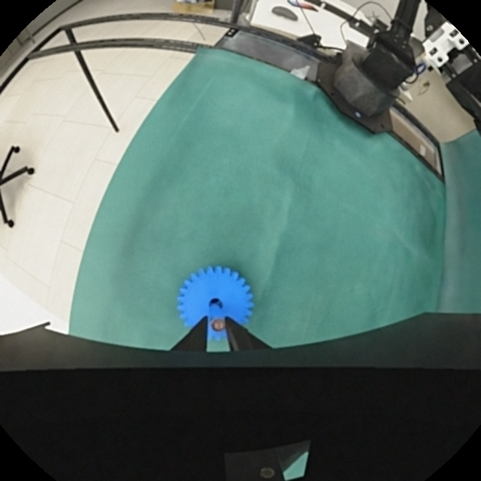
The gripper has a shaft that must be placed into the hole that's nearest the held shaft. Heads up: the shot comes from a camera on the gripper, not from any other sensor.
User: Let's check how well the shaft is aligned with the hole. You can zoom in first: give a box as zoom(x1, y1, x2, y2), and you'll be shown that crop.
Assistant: zoom(170, 250, 270, 350)
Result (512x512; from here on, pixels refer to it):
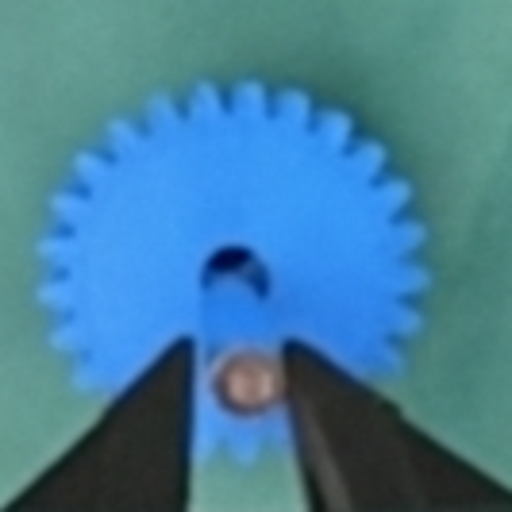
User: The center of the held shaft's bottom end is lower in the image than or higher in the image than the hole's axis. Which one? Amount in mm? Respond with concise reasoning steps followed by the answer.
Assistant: Leading end at (229, 308), hole at (235, 279)
Gap along the axis ≈ 12.7 mm
Pushed straight in, it lands at (226, 295)
Its miss has a component of 16.4 px down in the image
Scale that way ≈ 4.73 px/mm
Offset = 16.4 / 4.73 = 3.5 mm
=> 3.5 mm lower
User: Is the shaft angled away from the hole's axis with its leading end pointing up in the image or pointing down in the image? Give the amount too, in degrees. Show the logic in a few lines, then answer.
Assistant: Leading end at (229, 308)
50 mm back along its center line: (248, 384)
If it were straight, that would be at (247, 377)
The difference has a component of 6.7 px down in the image
At about 6.36 px/mm, that's 6.7 / 6.36 = 1.1 mm
Its back end leans asin(1.1 / 50) = 1° that way, so its leading end points up in the image
=> 1 degree up
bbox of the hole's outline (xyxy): [202, 246, 268, 311]
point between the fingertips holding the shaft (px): (239, 351)
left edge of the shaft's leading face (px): (198, 308)
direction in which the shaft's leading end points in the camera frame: [-0.18, 0.10, 0.98]
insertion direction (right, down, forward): [-0.17, 0.12, 0.98]
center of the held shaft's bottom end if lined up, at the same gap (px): (239, 290)
